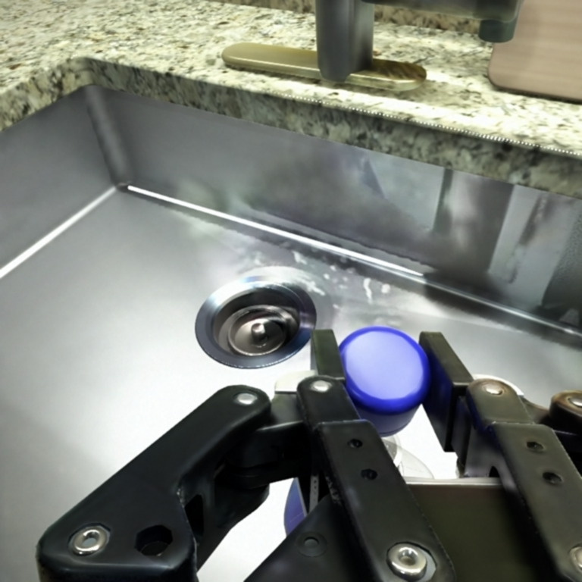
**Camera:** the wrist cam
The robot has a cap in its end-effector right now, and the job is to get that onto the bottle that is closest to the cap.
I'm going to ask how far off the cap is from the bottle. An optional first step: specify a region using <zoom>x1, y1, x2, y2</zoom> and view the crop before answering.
<zoom>260, 310, 490, 540</zoom>
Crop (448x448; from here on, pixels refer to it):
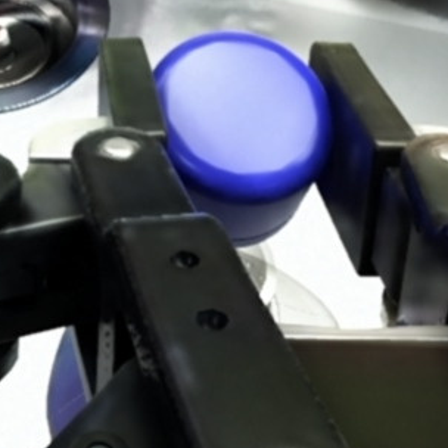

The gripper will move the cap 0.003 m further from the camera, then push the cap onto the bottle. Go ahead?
No. That move goes the wrong way. Swing the cap's rear end 7° to the left and 7° further from the camera, pivoting on its lower end. Shift the cap 0.003 m nearer to the camera. Then slide it straight on.

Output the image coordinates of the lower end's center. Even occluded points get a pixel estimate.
(218, 165)

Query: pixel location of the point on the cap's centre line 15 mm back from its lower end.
(233, 125)

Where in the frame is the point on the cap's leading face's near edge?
(211, 248)

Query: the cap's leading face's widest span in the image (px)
177

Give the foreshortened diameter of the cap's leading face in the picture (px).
155

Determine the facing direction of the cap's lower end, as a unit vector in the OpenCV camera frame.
[-0.03, 0.59, 0.81]

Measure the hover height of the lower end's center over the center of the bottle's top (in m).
0.032

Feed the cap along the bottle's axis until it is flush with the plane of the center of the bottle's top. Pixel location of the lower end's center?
(212, 253)

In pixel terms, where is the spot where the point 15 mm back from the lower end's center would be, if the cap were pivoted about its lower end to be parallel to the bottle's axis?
(222, 115)

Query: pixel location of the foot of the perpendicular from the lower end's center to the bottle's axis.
(216, 178)
